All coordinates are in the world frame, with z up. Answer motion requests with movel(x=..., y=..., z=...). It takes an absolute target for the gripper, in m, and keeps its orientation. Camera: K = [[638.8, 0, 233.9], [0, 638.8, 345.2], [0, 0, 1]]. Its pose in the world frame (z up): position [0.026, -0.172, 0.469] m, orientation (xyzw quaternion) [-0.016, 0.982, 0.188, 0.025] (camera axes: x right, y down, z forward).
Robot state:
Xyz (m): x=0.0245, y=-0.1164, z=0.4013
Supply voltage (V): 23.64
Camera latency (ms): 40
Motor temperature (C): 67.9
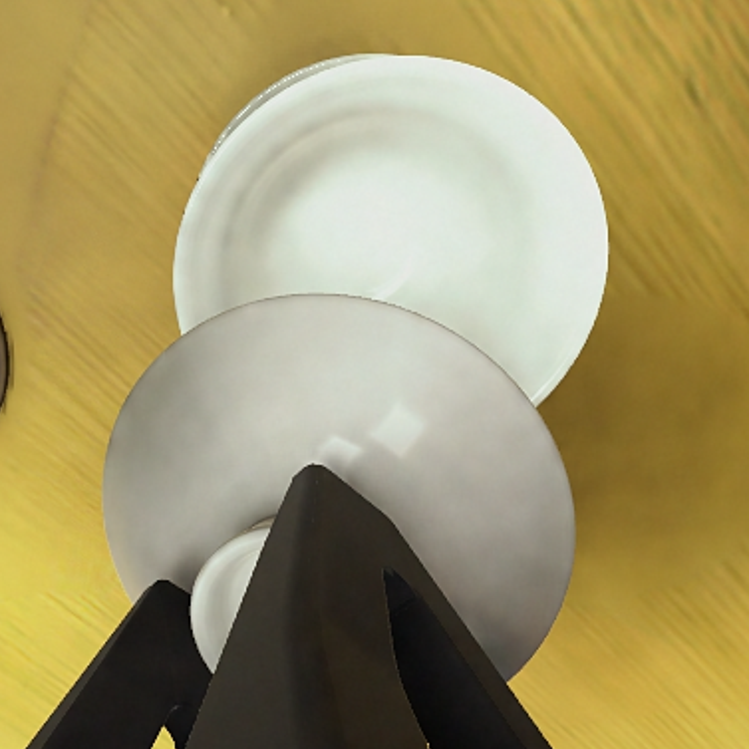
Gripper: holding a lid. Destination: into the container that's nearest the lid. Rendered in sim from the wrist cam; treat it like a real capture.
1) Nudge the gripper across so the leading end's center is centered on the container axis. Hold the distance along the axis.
movel(x=0.0102, y=-0.1433, z=0.4013)
